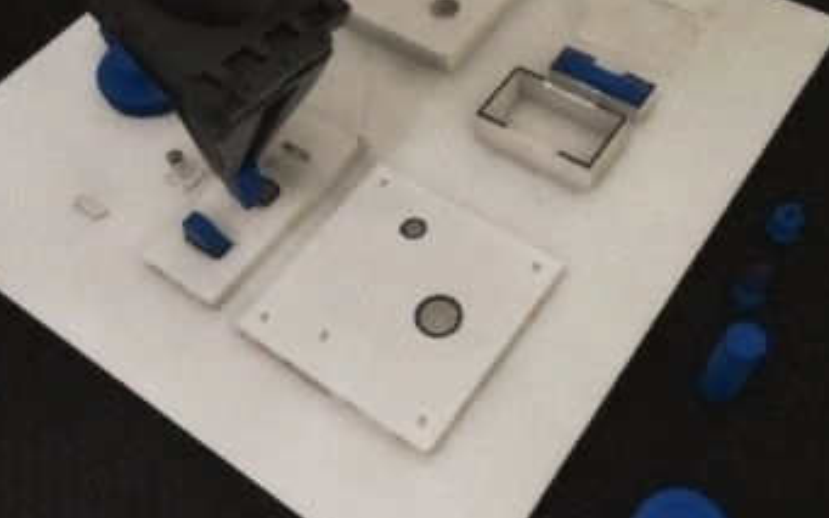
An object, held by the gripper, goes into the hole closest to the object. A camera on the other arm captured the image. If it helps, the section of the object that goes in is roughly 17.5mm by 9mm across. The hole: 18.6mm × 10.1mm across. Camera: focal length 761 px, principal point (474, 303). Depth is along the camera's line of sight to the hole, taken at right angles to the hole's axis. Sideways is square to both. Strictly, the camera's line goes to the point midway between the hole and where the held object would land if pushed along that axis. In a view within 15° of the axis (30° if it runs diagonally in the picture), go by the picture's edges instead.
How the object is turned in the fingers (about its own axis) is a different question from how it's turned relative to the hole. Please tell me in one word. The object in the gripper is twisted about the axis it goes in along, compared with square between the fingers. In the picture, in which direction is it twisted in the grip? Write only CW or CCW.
CW
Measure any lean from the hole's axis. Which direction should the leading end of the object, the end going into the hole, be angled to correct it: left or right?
right
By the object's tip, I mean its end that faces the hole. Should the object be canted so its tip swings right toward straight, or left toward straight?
Right
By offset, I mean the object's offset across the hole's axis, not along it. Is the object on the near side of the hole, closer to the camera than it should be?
Yes
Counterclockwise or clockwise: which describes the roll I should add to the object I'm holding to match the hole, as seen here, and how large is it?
Counterclockwise, 15°.
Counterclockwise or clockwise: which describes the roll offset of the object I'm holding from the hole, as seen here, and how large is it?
Clockwise, 15°.
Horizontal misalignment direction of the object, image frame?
left
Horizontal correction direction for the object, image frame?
right
